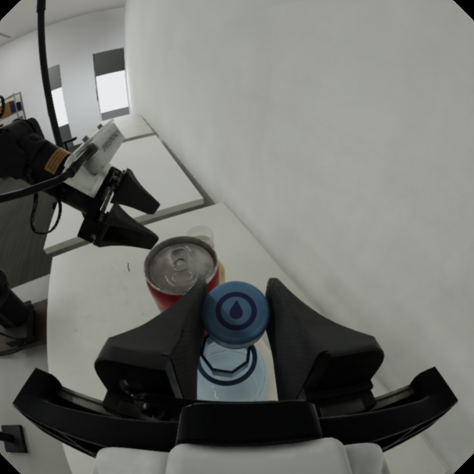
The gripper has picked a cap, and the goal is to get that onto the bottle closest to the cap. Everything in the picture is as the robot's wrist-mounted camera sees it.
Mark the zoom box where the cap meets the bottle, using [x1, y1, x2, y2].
[160, 270, 320, 430]
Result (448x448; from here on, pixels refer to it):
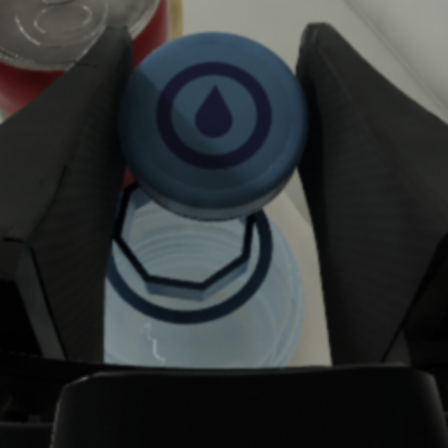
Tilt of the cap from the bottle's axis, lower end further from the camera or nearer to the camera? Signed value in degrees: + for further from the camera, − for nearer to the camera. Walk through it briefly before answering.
If it were straight, the cap would be seen about 27° from end-on
It's seen about 16° from end-on
Its tail end leans 27 - 16 = 11° nearer to the camera, so its lower end points further from the camera
Answer: 11
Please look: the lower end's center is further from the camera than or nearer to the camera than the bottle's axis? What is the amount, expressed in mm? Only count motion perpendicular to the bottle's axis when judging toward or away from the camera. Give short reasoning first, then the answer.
Lower end at (211, 136), bottle at (184, 223)
Gap along the axis ≈ 6.3 mm
Pushed straight on, it lands at (211, 151)
Its miss has a component of 72.1 px further from the camera
Scale that way ≈ 5.0 px/mm
Offset = 72.1 / 5.0 = 14.4 mm
Answer: Further, 14.4 mm
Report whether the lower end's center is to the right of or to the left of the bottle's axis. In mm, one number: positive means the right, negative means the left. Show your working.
Lower end at (211, 136), bottle at (184, 223)
Gap along the axis ≈ 6.3 mm
Pushed straight on, it lands at (211, 151)
Its miss has a component of 25.9 px to the right
Scale that way ≈ 5.61 px/mm
Offset = 25.9 / 5.61 = 4.6 mm
Answer: 4.6
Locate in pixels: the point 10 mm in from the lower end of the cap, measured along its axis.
(213, 120)
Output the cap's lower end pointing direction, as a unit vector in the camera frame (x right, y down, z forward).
[-0.03, 0.60, 0.80]
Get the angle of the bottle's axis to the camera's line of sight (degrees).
19°
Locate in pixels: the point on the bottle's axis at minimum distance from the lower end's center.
(183, 211)
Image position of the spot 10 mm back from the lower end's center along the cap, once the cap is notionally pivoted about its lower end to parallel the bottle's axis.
(213, 109)
